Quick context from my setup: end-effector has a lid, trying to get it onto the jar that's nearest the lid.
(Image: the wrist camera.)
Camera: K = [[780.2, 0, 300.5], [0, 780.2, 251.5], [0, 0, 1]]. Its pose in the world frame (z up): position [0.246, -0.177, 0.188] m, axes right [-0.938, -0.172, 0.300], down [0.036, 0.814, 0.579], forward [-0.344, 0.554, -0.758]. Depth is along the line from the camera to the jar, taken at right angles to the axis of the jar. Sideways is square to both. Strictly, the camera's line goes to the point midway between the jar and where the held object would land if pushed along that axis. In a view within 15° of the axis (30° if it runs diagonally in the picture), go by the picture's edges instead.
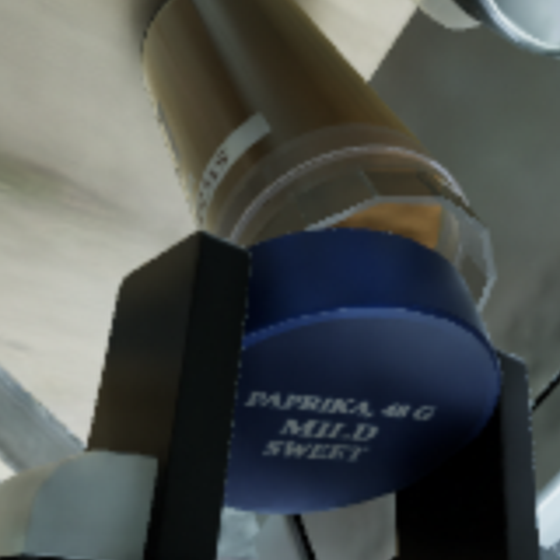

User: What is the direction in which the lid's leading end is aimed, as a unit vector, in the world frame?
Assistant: [-0.11, -0.12, -0.99]
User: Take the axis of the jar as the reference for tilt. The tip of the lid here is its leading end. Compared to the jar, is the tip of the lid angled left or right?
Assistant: Right.
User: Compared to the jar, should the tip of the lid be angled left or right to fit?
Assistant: Left.
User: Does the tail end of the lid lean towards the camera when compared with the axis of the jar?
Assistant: No
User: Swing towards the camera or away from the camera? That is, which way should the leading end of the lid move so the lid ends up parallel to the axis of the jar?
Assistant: Away
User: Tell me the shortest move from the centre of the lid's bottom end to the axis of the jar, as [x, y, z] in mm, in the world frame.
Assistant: [-12.5, -1.6, 0.0]
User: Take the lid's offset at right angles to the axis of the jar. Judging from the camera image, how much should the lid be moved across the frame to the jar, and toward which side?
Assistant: 11.4 mm toward the right
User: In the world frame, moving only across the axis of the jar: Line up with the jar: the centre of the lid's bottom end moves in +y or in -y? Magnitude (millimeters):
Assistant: -y, 1.6 mm
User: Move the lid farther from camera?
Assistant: Yes
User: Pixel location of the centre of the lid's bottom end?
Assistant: [313, 350]
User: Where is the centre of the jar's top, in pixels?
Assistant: [375, 306]
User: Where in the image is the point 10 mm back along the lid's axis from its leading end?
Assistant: [327, 405]
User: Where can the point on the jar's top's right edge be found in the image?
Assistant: [493, 245]
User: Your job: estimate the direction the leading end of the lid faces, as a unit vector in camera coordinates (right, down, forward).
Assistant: [-0.17, -0.68, 0.72]
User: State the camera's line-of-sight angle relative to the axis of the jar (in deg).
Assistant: 47°
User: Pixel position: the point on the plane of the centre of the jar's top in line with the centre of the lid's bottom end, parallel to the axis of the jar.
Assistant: [299, 320]
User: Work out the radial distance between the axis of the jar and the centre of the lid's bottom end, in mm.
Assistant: 12.6 mm
